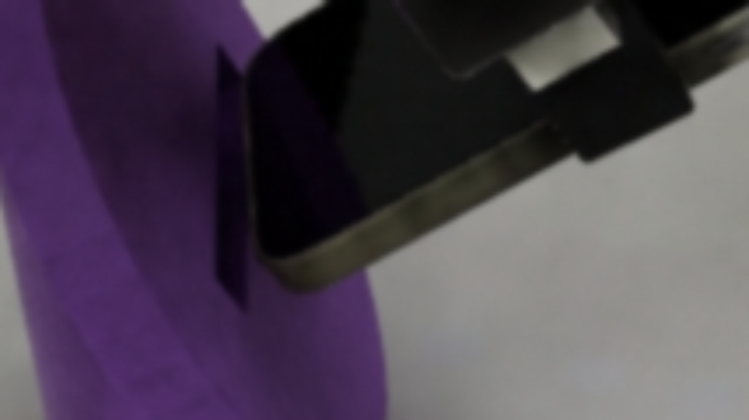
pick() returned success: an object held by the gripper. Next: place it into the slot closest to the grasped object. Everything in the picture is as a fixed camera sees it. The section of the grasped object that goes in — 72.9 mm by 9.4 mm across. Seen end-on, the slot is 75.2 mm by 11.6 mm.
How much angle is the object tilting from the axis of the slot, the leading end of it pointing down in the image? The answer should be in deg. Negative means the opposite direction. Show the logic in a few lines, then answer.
Leading end at [256, 178]
30 mm back along its center line: [386, 104]
If it were straight, that would be at [392, 114]
The difference has a component of 12.1 px up in the image
At about 5.31 px/mm, that's 12.1 / 5.31 = 2.3 mm
Its back end leans asin(2.3 / 30) = 4° that way, so its leading end points down in the image
So: 4
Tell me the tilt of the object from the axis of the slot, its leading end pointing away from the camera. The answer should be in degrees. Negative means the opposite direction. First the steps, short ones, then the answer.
If it were straight, the object would be seen about 72° from end-on
It's seen about 71° from end-on
Its back end leans 72 - 71 = 1° closer to the camera, so its leading end points farther from the camera
So: 1
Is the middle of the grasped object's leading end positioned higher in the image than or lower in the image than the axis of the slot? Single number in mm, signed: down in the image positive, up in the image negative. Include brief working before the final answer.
Leading end at [256, 178], slot at [231, 172]
Gap along the axis ≈ 5.6 mm
Pushed straight in, it lands at [232, 190]
Its miss has a component of 16.5 px down in the image
Scale that way ≈ 5.13 px/mm
Offset = 16.5 / 5.13 = 3.2 mm
So: 3.2
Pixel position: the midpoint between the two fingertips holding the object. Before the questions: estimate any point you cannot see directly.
[628, 29]
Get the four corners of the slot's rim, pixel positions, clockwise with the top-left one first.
[217, 40], [246, 80], [247, 318], [214, 277]
